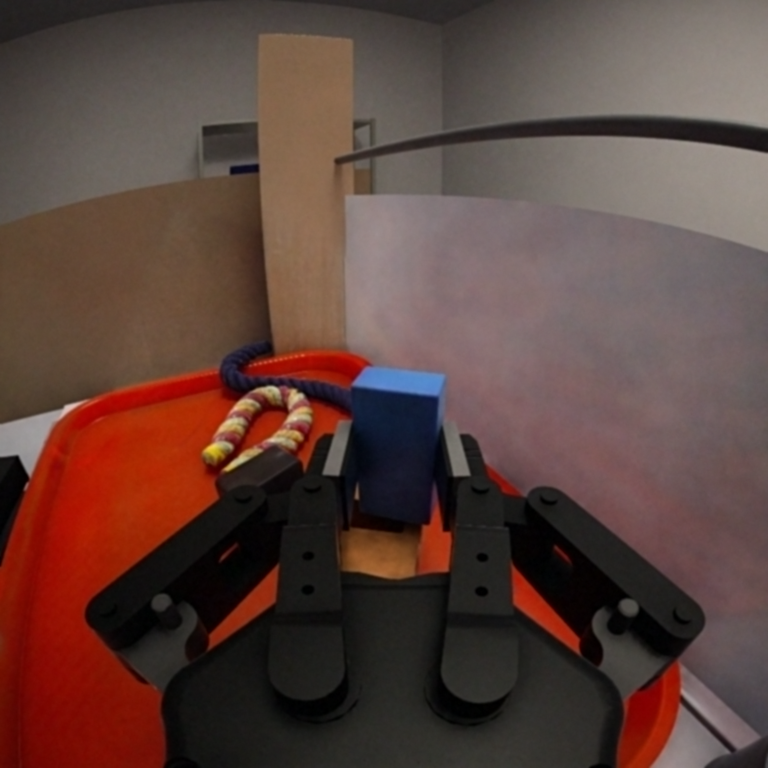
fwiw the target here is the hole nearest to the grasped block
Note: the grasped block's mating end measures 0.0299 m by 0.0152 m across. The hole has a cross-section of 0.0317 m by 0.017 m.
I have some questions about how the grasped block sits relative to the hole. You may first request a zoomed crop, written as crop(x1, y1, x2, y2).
crop(290, 300, 570, 580)
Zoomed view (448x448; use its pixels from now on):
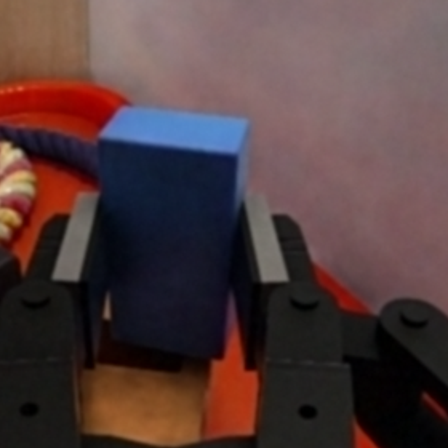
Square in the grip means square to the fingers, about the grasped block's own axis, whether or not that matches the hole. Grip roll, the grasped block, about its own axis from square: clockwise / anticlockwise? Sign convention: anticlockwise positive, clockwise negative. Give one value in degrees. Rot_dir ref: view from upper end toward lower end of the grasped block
-15
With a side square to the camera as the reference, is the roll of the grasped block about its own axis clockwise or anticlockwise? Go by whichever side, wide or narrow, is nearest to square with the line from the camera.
Clockwise
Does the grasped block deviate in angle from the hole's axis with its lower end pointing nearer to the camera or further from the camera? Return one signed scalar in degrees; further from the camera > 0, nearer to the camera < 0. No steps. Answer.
1
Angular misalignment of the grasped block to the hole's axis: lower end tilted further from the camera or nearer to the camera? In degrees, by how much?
1° further
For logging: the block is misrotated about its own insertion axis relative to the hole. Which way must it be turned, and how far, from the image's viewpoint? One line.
counterclockwise 8 degrees
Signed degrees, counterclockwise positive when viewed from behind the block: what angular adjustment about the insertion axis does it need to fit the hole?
+8
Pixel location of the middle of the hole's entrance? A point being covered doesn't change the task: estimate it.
[126, 343]
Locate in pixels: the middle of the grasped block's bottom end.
[174, 332]
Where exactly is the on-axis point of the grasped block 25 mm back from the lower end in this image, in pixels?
[173, 259]
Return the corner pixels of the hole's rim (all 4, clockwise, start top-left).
[77, 315], [189, 328], [181, 373], [61, 358]
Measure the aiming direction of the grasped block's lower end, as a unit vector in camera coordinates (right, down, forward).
[0.03, 0.88, 0.47]
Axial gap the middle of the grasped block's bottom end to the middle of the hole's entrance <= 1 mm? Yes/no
No
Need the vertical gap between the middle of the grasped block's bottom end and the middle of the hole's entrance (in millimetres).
4.9
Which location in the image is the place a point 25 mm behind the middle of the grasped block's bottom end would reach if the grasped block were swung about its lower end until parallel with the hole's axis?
[176, 257]
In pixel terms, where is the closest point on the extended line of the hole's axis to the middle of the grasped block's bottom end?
[126, 330]
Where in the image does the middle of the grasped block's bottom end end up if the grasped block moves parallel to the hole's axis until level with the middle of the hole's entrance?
[174, 345]
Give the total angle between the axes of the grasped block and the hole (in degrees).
2
